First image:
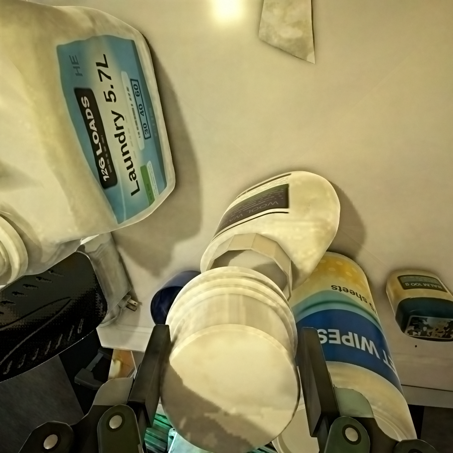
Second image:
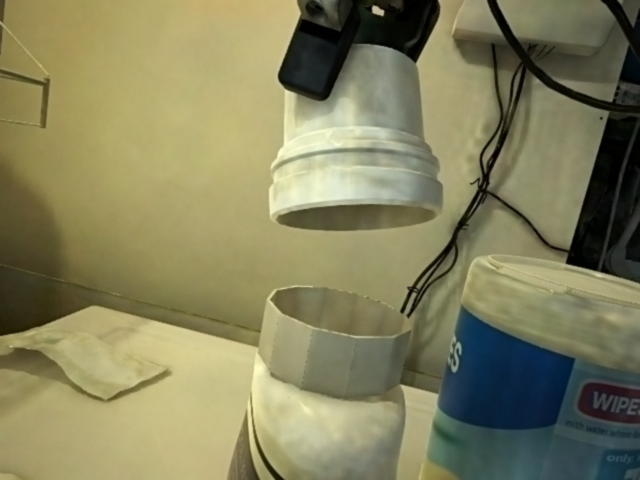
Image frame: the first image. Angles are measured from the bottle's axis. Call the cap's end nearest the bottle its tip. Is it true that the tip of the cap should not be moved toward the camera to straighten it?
No
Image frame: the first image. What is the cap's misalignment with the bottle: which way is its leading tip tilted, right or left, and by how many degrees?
Left, 9 degrees
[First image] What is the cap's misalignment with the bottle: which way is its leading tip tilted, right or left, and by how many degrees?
Left, 9 degrees
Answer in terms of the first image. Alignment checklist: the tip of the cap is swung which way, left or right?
left
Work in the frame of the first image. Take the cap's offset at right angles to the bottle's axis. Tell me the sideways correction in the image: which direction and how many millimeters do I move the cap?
Right, 2.7 mm
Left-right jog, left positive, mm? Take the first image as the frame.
-2.7 mm
